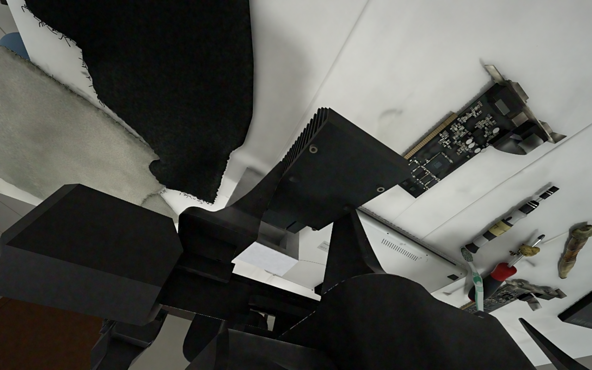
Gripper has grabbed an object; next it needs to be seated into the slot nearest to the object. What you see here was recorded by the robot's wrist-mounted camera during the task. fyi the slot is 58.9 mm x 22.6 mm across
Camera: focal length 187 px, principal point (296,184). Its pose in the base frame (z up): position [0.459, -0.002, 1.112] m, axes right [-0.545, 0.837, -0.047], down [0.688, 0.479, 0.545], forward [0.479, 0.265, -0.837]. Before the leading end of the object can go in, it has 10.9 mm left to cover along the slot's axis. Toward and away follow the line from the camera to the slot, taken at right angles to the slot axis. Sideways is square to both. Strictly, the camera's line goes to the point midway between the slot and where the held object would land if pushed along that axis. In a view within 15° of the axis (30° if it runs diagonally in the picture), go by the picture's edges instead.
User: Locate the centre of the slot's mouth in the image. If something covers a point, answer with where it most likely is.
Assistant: (263,230)
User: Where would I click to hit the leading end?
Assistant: (274,216)
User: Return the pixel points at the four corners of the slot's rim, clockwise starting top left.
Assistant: (240,211), (287,233), (286,249), (234,226)
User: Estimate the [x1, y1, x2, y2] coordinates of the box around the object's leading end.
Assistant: [248, 198, 297, 233]
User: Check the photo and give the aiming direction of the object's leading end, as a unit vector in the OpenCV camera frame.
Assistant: [-0.48, 0.51, 0.71]
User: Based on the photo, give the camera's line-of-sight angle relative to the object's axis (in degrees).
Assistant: 33.2 degrees
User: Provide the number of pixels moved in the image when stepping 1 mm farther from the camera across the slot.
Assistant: 0.7
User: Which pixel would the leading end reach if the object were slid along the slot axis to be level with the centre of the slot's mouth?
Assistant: (270,222)
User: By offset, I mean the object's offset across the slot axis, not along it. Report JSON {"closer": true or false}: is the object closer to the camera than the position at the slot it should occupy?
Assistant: {"closer": false}
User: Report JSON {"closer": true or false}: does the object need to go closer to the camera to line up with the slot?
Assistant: {"closer": true}
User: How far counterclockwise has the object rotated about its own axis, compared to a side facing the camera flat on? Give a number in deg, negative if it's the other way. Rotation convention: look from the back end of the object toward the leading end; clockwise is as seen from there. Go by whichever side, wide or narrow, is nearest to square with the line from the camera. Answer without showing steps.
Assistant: 26.3
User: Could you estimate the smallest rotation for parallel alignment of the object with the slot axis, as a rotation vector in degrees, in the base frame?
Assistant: [0, -17, -2]
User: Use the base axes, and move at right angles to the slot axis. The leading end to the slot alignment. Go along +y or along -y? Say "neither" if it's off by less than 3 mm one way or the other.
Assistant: -y
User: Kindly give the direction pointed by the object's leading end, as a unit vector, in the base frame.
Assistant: [0.95, 0.03, -0.30]
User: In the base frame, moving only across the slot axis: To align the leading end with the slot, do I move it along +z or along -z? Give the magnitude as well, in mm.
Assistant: +z, 15.0 mm
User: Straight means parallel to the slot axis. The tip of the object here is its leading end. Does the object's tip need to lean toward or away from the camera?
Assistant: It needs to lean toward the camera.
